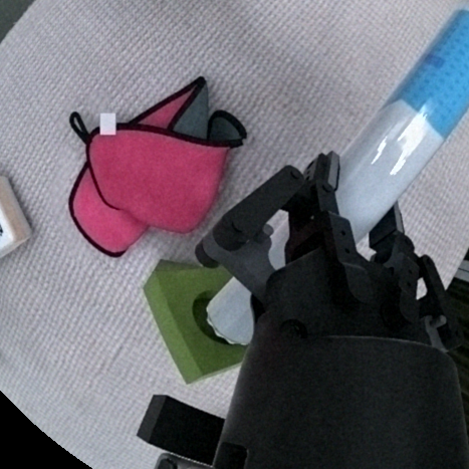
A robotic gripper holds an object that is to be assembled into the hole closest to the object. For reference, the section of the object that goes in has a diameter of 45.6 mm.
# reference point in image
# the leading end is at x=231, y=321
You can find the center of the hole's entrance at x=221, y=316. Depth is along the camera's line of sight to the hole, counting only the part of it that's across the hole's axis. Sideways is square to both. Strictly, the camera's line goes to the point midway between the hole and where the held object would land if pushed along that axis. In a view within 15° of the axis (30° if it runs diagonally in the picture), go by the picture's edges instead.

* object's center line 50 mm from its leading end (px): x=266, y=288
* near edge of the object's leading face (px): x=216, y=334
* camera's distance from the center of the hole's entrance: 27.0 cm
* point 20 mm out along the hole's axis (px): x=233, y=306
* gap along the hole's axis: 5.0 mm
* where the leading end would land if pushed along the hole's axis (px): x=228, y=324

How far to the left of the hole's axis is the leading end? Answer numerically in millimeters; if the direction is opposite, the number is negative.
-8.0

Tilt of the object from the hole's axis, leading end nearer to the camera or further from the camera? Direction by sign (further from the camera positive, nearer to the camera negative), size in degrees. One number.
-8.0

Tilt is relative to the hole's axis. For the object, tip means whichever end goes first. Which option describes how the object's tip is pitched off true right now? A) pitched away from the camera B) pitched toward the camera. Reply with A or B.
B
